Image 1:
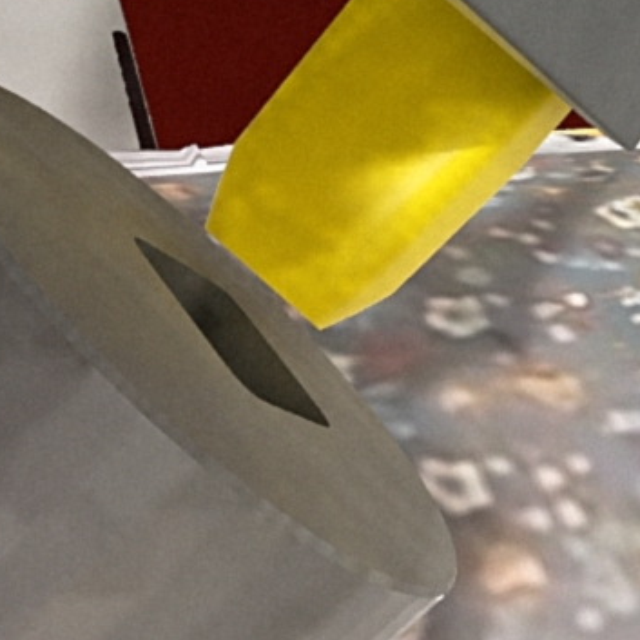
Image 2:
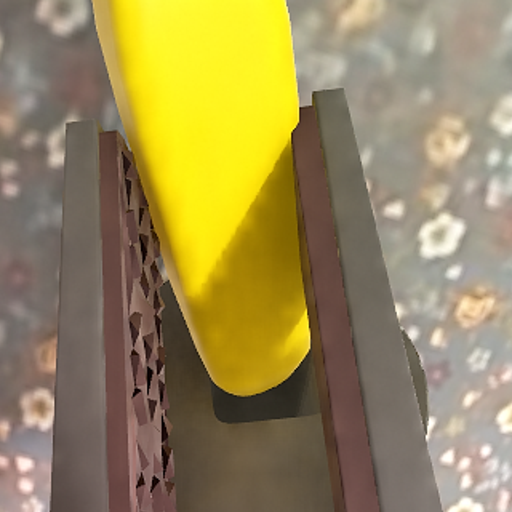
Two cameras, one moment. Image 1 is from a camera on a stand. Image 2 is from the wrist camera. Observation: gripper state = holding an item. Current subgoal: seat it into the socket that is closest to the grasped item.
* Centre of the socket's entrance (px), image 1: (236, 336)
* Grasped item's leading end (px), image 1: (263, 280)
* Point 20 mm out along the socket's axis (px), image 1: (402, 183)
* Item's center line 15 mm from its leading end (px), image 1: (376, 158)
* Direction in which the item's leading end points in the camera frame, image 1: [-0.66, 0.75, -0.09]
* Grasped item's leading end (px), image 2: (256, 367)
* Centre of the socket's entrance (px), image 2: (266, 379)
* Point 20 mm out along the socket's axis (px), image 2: (274, 313)
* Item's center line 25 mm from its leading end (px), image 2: (237, 266)
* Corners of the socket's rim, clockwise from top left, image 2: (206, 347), (312, 338), (329, 413), (215, 425)
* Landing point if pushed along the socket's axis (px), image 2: (254, 382)
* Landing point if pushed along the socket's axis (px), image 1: (222, 318)
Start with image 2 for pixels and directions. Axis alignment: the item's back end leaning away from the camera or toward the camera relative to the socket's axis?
Away
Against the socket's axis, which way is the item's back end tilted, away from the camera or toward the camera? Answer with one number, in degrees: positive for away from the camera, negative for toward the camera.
3
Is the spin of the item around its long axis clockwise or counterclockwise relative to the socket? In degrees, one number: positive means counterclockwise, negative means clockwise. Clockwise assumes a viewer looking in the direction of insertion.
16
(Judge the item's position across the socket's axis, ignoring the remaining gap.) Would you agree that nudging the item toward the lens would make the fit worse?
Yes
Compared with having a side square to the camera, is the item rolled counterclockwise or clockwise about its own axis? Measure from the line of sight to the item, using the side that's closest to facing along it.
Counterclockwise
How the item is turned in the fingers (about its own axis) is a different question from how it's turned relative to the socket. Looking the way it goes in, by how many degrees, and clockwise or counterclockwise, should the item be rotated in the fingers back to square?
It should be rotated 20° clockwise back to square.
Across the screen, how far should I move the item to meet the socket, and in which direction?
2 mm to the right
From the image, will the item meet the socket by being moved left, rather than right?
No
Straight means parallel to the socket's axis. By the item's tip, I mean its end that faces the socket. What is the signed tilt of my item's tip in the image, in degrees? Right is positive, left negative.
9°
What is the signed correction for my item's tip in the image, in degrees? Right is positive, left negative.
-9°
